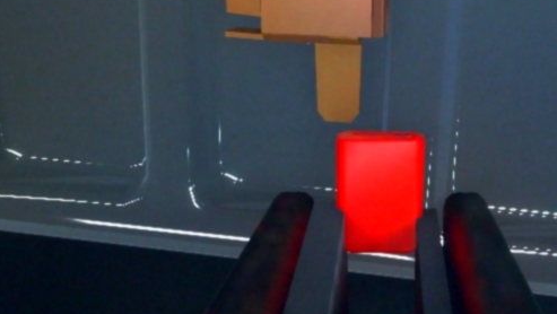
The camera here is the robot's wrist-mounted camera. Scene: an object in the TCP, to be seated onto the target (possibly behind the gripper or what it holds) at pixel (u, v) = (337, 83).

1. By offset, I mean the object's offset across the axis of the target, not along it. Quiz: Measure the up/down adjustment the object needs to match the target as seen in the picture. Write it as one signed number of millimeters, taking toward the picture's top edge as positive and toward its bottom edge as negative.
+9 mm
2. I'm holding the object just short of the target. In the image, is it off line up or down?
down
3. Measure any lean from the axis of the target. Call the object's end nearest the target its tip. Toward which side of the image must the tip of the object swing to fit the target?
Right
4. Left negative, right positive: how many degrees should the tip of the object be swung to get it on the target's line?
8°
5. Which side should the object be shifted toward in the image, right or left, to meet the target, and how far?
Left, 5 mm
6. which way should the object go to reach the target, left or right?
left
